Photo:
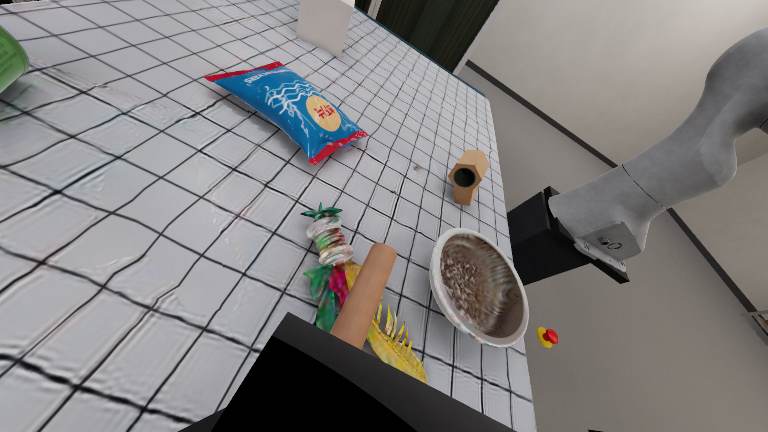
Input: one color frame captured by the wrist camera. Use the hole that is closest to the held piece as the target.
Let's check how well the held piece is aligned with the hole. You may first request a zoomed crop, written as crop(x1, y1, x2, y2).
crop(210, 100, 530, 420)
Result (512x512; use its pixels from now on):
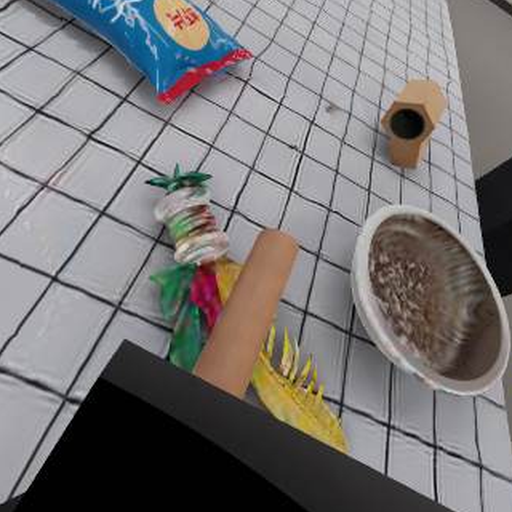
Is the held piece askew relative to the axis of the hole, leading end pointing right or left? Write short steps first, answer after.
Leading end at (278, 242)
50 mm back along its center line: (246, 318)
If it were straight, that would be at (230, 305)
The difference has a component of 14.8 px right
At about 1.82 px/mm, that's 14.8 / 1.82 = 8.1 mm
Its back end leans asin(8.1 / 50) = 9° that way, so its leading end points left
Final answer: left
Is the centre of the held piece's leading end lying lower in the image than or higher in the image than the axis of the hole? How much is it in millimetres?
higher, 17.9 mm
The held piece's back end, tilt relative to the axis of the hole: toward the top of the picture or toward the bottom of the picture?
down
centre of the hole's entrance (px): (406, 124)
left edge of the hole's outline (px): (391, 120)
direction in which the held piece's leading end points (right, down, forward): [0.34, -0.69, 0.63]
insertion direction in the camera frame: [0.49, -0.55, 0.68]
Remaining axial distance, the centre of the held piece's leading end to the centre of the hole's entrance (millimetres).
Hard to tell at this size: roughly 186 to 226 mm. A closer look would settle it.
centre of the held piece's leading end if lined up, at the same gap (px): (315, 277)
